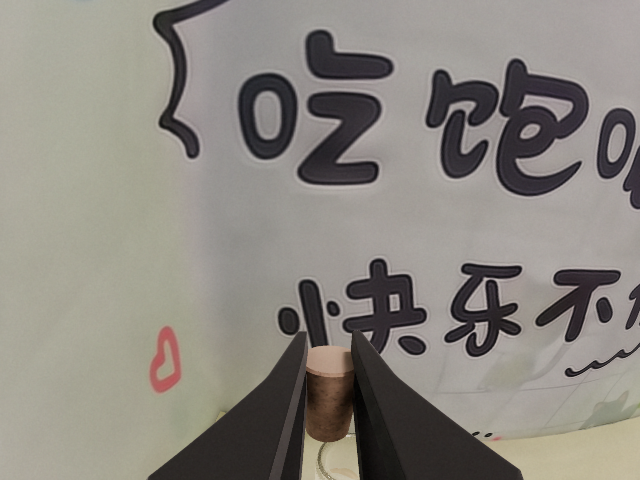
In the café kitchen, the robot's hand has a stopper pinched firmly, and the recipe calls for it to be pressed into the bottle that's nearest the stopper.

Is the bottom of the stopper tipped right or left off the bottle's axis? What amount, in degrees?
right, 4 degrees

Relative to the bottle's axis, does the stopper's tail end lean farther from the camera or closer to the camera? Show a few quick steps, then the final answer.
Bottom at (327, 430)
30 mm back along its center line: (330, 366)
If it were straight, that would be at (331, 389)
The difference has a component of 26.0 px farther from the camera
At about 2.33 px/mm, that's 26.0 / 2.33 = 11.2 mm
Its tail end leans asin(11.2 / 30) = 22° that way, so its bottom points closer to the camera
=> farther

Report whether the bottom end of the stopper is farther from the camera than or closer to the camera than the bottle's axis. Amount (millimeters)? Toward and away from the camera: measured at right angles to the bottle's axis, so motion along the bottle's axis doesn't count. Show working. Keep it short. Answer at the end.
Bottom at (327, 430), bottle at (349, 457)
Gap along the axis ≈ 18.8 mm
Pushed straight in, it lands at (325, 448)
Its miss has a component of 5.2 px farther from the camera
Scale that way ≈ 1.98 px/mm
Offset = 5.2 / 1.98 = 2.6 mm
=> farther, 2.6 mm

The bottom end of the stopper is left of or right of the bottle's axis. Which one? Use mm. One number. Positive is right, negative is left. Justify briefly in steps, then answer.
Bottom at (327, 430), bottle at (349, 457)
Gap along the axis ≈ 18.8 mm
Pushed straight in, it lands at (325, 448)
Its miss has a component of 26.2 px left
Scale that way ≈ 2.3 px/mm
Offset = 26.2 / 2.3 = 11.4 mm
=> -11.4

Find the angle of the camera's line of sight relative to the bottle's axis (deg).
23 degrees

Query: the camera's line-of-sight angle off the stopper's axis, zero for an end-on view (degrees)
49 degrees

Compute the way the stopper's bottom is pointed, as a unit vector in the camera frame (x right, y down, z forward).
[-0.03, 0.99, 0.11]
